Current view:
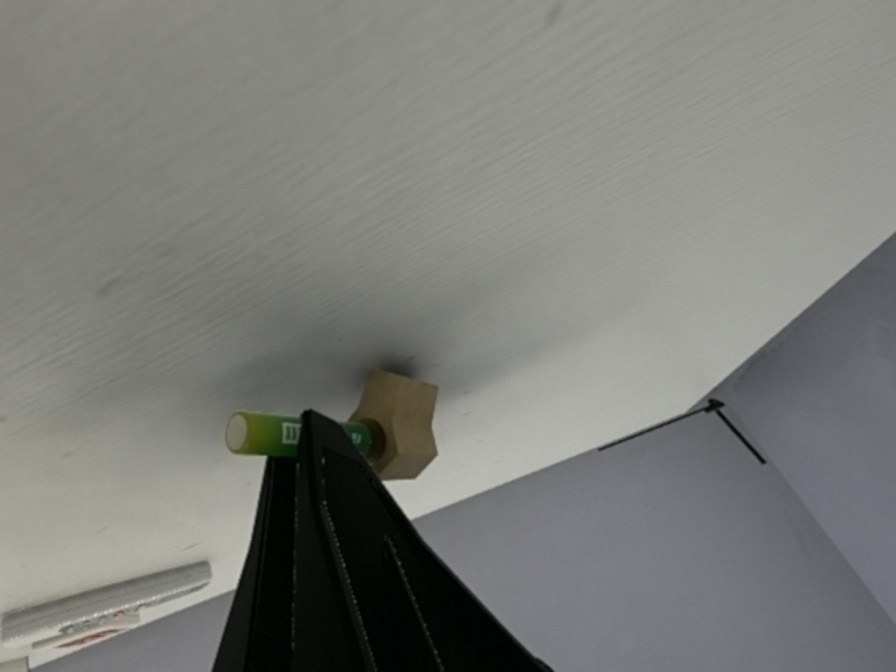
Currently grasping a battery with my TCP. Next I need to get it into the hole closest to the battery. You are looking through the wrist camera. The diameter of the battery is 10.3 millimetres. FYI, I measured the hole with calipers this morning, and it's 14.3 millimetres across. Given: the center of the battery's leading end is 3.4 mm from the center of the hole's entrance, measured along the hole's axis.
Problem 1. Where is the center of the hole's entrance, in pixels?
(366, 441)

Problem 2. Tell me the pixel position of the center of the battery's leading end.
(361, 440)

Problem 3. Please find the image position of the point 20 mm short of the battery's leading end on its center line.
(312, 437)

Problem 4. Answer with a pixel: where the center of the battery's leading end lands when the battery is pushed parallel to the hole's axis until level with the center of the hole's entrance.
(368, 441)

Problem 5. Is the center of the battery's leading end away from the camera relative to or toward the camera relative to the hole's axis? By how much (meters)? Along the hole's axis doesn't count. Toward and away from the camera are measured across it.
0.0004 m toward

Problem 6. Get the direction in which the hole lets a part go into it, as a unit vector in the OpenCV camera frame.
[0.62, 0.20, 0.76]

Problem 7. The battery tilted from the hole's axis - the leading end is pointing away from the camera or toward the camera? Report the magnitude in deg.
4.8° toward

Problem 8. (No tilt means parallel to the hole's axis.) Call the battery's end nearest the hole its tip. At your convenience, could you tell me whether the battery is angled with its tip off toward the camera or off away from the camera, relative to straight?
Toward

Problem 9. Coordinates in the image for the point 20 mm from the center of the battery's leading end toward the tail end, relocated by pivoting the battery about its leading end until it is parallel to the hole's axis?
(317, 438)

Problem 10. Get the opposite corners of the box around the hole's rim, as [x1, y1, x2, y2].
[348, 417, 386, 465]

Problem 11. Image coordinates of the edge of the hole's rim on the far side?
(348, 440)
